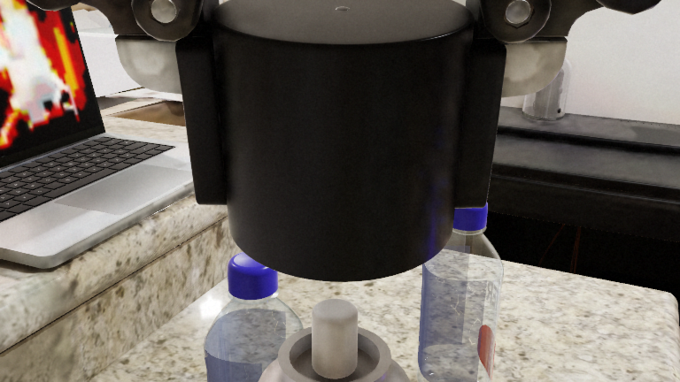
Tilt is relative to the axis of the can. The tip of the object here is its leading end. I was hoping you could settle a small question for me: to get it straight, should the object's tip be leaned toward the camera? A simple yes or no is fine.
Yes
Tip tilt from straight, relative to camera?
8° away from the camera.
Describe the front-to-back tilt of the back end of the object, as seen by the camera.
Leaning toward the camera
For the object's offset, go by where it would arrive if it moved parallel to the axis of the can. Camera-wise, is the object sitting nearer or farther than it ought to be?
nearer
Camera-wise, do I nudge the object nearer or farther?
farther
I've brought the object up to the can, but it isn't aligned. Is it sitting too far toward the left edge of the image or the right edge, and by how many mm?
The right edge, 1.4 mm
